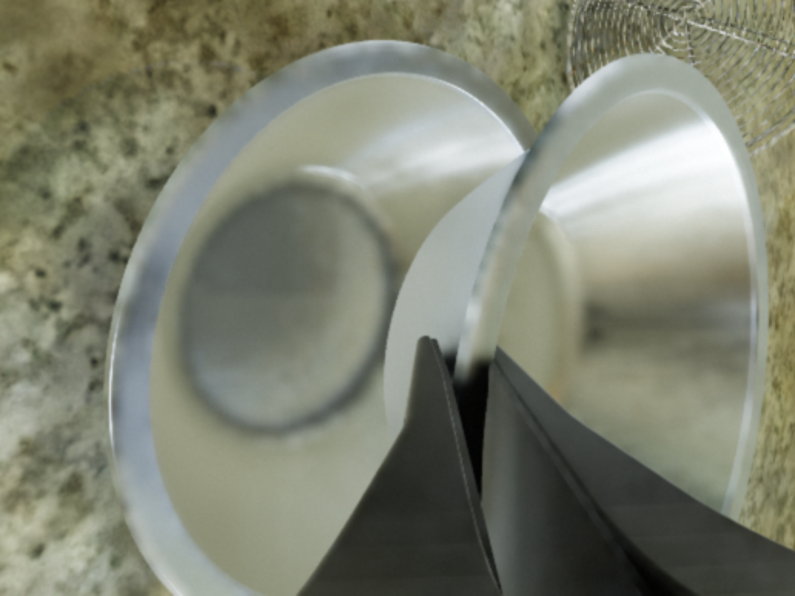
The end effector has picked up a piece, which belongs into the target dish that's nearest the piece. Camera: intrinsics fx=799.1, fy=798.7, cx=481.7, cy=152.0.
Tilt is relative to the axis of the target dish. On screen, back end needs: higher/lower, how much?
Lower, 2°
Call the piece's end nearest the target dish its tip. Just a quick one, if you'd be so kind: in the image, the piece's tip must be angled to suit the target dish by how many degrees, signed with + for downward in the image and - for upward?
-2°
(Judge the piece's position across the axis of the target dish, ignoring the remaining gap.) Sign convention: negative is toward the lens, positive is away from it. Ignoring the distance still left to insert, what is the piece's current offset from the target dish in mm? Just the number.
19.7
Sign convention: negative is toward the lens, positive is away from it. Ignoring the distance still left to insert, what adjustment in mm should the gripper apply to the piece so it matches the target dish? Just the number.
-19.7
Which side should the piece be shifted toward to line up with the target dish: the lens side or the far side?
the lens side
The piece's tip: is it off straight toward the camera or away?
Toward, by 4°.
